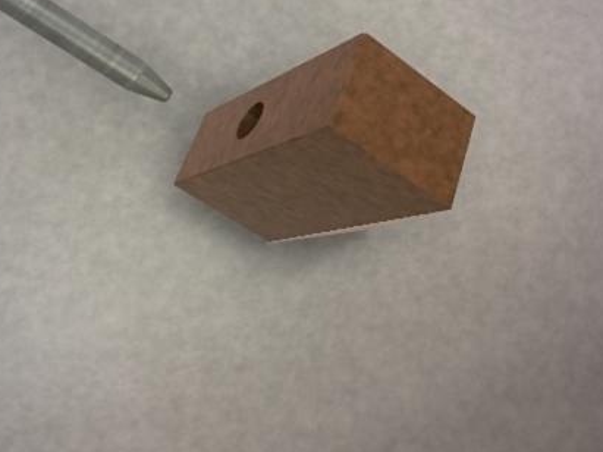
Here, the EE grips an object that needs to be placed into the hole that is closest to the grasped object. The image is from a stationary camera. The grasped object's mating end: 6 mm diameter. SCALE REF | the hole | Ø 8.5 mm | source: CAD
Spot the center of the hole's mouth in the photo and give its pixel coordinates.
x=250, y=120
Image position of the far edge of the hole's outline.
x=243, y=116
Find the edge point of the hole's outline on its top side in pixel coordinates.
x=261, y=102
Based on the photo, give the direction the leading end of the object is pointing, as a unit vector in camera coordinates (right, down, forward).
[0.78, 0.51, 0.36]
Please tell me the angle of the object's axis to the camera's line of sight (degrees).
76 deg
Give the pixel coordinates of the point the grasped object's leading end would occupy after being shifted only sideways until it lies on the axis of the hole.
x=177, y=72
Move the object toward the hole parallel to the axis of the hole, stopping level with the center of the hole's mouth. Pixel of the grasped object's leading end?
x=243, y=144
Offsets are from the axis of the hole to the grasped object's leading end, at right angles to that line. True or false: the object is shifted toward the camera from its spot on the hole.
True
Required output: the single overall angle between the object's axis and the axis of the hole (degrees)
0 deg
